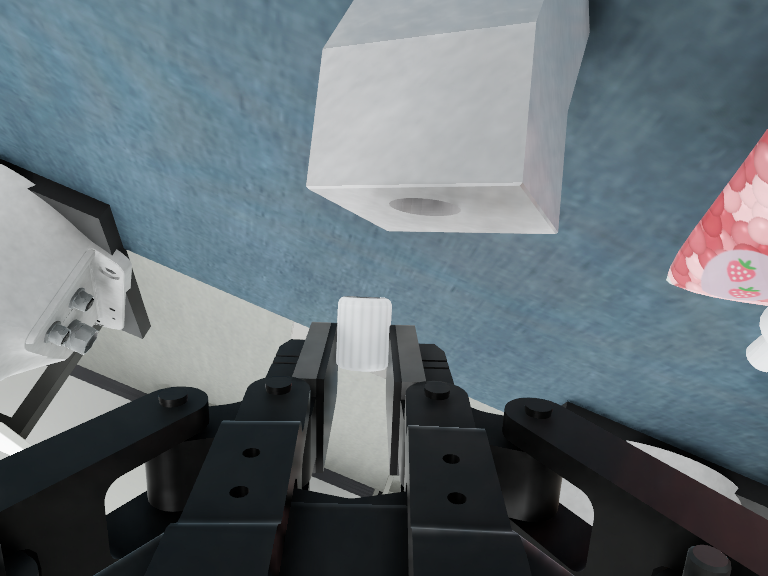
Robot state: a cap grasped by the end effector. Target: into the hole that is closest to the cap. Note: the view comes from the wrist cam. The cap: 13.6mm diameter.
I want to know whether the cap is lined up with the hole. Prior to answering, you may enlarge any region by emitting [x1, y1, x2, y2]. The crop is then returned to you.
[190, 130, 460, 400]
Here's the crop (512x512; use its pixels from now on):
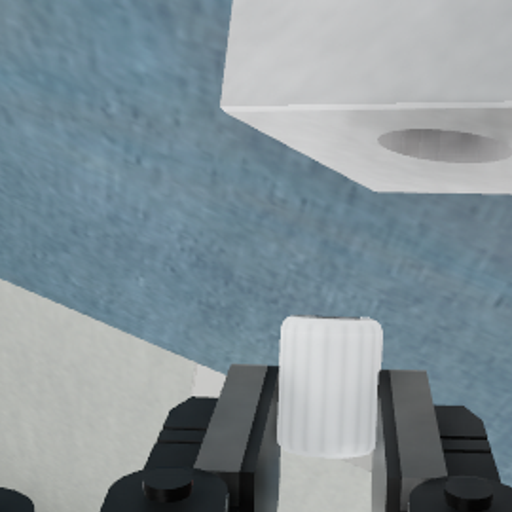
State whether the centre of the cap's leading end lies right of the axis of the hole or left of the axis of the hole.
left
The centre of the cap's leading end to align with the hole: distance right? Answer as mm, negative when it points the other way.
12.8
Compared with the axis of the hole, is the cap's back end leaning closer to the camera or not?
no
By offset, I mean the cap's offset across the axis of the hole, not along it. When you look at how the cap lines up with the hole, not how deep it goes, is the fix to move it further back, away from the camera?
No
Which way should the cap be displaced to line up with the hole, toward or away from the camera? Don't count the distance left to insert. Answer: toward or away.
toward
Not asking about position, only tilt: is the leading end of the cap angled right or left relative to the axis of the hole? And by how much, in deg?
left, 4°
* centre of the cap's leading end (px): [332, 317]
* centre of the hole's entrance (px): [445, 147]
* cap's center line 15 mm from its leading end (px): [327, 427]
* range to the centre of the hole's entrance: 15.7 cm
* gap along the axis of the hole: 24.3 mm
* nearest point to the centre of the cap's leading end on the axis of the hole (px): [427, 325]
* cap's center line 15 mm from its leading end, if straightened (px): [320, 427]
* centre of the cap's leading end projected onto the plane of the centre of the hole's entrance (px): [351, 142]
